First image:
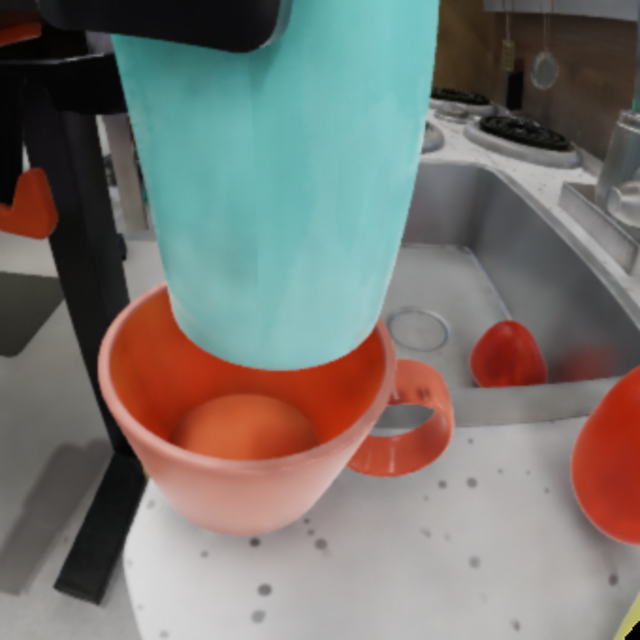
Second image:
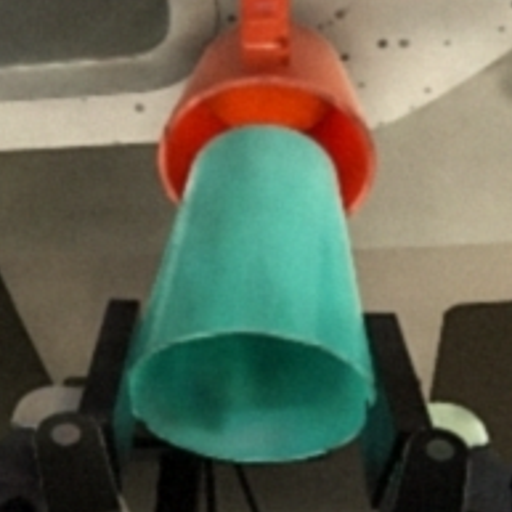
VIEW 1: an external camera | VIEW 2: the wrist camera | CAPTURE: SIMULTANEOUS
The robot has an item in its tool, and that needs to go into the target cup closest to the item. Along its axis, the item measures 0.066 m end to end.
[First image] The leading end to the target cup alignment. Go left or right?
Left
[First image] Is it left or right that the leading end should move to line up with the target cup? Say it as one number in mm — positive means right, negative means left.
-5.0
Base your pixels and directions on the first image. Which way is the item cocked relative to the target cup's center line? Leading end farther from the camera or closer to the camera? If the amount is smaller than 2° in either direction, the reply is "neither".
neither
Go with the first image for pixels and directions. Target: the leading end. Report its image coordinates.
(275, 299)
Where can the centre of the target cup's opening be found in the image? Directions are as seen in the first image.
(247, 340)
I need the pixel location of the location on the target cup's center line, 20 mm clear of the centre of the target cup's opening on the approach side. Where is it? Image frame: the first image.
(248, 250)
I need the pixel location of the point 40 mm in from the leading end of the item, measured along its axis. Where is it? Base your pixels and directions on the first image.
(275, 63)
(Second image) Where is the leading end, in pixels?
(263, 180)
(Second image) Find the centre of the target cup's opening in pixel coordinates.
(266, 168)
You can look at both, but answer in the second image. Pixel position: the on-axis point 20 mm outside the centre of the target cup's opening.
(264, 221)
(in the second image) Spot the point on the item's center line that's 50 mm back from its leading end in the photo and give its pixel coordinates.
(254, 342)
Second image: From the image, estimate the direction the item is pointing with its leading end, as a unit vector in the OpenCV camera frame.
[0.01, -0.63, 0.78]
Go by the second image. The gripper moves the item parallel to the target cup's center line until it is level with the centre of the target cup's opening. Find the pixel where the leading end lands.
(265, 154)
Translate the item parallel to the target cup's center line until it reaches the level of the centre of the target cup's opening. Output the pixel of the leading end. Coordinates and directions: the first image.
(273, 343)
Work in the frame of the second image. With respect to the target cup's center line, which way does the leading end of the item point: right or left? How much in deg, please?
0°
